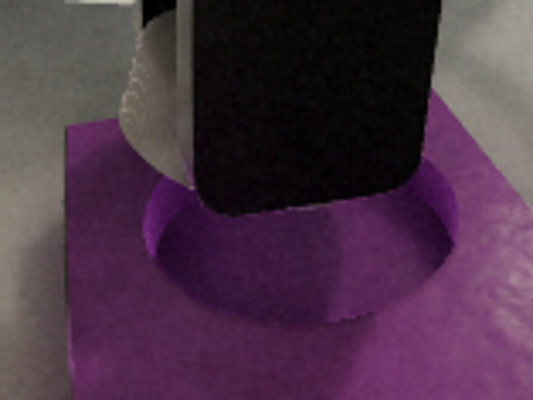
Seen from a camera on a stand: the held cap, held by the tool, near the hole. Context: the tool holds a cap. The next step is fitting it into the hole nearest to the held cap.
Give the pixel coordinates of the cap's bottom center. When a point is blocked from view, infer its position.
(246, 136)

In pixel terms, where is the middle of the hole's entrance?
(300, 207)

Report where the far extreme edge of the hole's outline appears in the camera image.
(291, 123)

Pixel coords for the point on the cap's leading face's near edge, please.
(251, 208)

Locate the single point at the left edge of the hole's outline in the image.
(144, 216)

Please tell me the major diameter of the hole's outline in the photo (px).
314 px

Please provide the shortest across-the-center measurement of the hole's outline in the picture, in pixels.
201 px

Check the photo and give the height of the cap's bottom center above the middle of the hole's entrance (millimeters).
4.7 mm

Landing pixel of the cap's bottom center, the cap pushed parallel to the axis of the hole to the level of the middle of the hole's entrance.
(249, 170)

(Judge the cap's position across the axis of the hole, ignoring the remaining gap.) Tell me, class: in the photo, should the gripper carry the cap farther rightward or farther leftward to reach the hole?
It should carry it farther rightward.

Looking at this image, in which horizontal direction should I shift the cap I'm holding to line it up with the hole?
To the right.

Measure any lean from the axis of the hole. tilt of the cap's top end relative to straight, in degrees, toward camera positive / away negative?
-5°

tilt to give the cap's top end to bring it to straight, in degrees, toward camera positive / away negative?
+5°

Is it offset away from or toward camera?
Away

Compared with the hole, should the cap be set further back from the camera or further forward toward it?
Further forward

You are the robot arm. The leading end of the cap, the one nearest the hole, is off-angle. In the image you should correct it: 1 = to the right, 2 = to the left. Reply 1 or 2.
1

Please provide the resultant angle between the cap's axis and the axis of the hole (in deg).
17°
